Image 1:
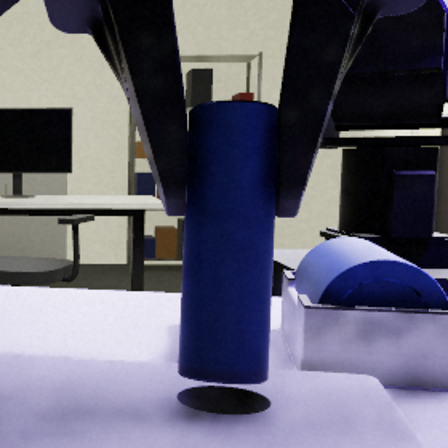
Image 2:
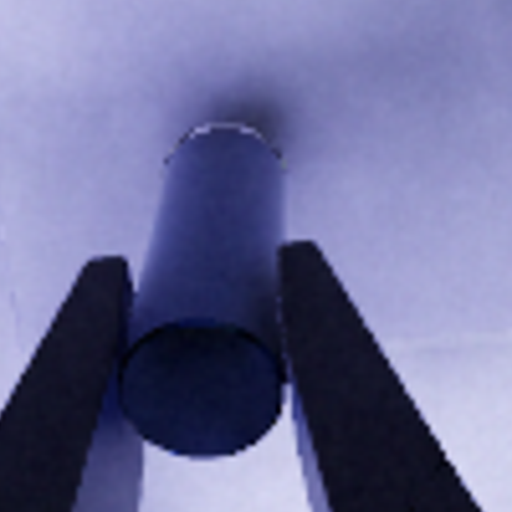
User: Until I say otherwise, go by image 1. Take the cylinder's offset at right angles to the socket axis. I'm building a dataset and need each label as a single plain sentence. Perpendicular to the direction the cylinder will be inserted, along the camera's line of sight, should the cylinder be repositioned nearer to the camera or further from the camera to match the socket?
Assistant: It should be repositioned further from the camera.
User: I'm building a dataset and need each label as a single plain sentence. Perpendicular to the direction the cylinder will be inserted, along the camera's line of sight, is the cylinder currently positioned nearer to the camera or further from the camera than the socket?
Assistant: It is positioned nearer to the camera.
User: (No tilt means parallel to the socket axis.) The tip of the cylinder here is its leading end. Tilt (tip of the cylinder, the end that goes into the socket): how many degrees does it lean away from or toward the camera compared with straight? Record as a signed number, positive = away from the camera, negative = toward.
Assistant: -8.4°
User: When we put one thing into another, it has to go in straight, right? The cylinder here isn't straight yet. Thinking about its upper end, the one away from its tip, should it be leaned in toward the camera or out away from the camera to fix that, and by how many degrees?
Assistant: In toward the camera, 8.4 degrees.
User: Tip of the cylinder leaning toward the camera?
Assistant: Yes
